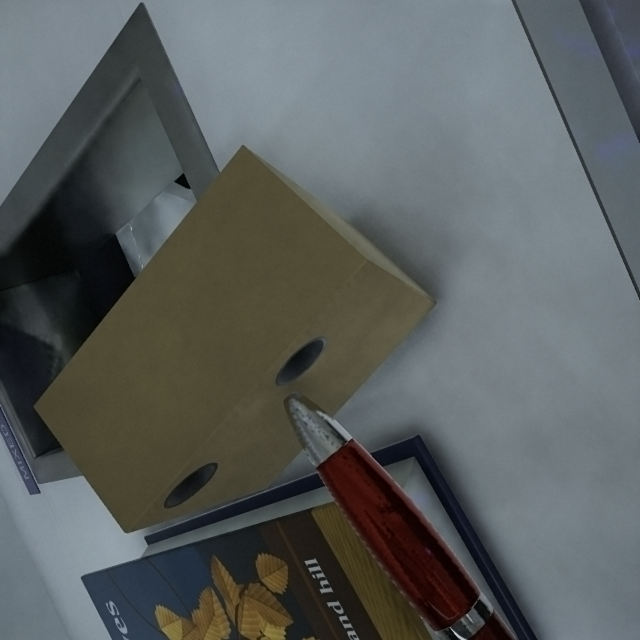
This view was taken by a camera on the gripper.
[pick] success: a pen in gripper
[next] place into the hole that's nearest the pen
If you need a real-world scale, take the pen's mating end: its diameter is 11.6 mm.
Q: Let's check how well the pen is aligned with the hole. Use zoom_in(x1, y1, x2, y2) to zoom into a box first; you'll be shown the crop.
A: zoom_in(170, 280, 480, 590)
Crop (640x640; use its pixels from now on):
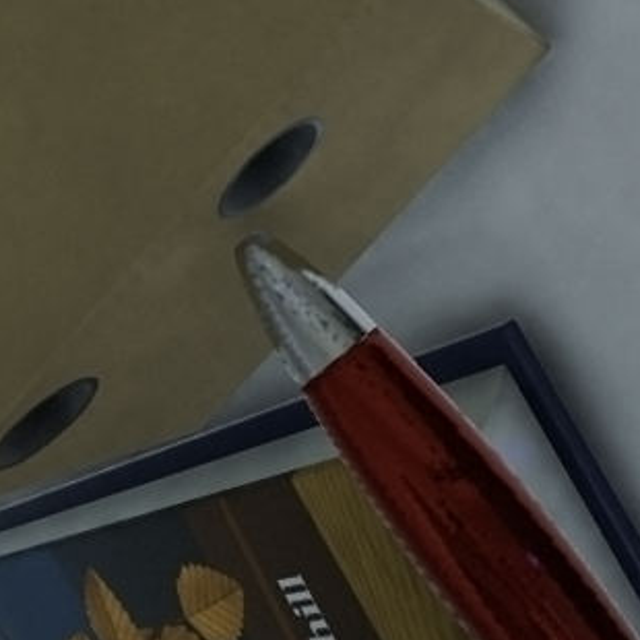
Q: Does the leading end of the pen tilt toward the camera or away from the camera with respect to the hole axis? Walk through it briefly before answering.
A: If it were straight, the pen would be seen about 73° from end-on
It's seen about 83° from end-on
Its tail end leans 83 - 73 = 10° away from the camera, so its leading end points toward the camera
=> toward
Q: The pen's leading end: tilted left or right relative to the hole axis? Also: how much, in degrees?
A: right, 5°
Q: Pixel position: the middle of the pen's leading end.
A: (246, 239)
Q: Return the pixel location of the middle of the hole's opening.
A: (272, 168)
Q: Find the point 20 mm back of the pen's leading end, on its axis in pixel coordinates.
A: (370, 398)
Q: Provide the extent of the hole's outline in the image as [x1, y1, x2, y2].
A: [225, 124, 317, 212]
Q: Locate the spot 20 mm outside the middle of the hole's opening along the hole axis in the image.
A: (405, 309)
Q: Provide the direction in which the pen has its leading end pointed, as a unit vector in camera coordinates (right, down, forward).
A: [-0.62, -0.76, 0.19]
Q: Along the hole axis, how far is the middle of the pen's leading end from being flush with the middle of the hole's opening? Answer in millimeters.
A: 3.7 mm
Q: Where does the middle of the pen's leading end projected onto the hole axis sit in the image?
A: (295, 193)
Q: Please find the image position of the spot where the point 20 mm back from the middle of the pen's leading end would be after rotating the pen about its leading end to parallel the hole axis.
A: (380, 386)
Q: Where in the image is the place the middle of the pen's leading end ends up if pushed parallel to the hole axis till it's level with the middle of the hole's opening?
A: (223, 214)
